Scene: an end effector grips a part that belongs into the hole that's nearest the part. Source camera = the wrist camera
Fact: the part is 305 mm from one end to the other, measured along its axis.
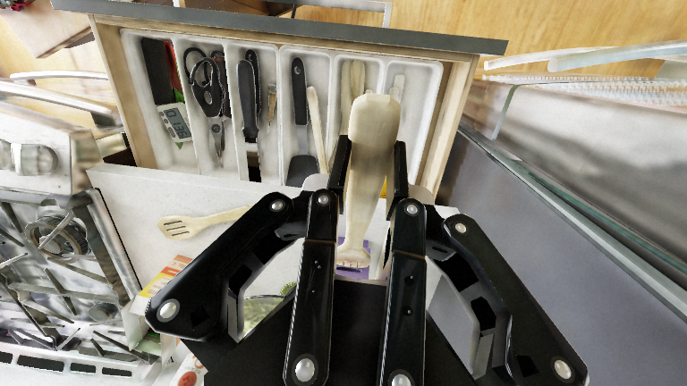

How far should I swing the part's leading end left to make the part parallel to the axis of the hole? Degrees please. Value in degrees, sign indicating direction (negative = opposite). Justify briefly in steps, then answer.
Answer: Leading end at (350, 266)
50 mm back along its center line: (352, 257)
If it were straight, that would be at (352, 256)
The difference has a component of 0.4 px left
At about 0.76 px/mm, that's 0.4 / 0.76 = 0.5 mm
Its back end leans asin(0.5 / 50) = 1° that way, so its leading end points right
Answer: 1

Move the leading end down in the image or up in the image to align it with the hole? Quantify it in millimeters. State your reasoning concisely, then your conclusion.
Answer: Leading end at (350, 266), hole at (346, 268)
Gap along the axis ≈ 7.6 mm
Pushed straight in, it lands at (350, 267)
Its miss has a component of 1.0 px up in the image
Scale that way ≈ 0.67 px/mm
Offset = 1.0 / 0.67 = 1.5 mm
Answer: Down, 1.5 mm

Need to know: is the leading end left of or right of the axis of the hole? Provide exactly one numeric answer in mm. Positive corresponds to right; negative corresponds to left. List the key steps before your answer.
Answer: Leading end at (350, 266), hole at (346, 268)
Gap along the axis ≈ 7.6 mm
Pushed straight in, it lands at (350, 267)
Its miss has a component of 4.1 px right
Scale that way ≈ 0.66 px/mm
Offset = 4.1 / 0.66 = 6.2 mm
Answer: 6.2

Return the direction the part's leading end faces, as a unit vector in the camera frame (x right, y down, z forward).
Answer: [-0.02, 0.49, 0.87]

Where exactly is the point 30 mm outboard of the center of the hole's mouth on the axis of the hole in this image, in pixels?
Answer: (346, 263)
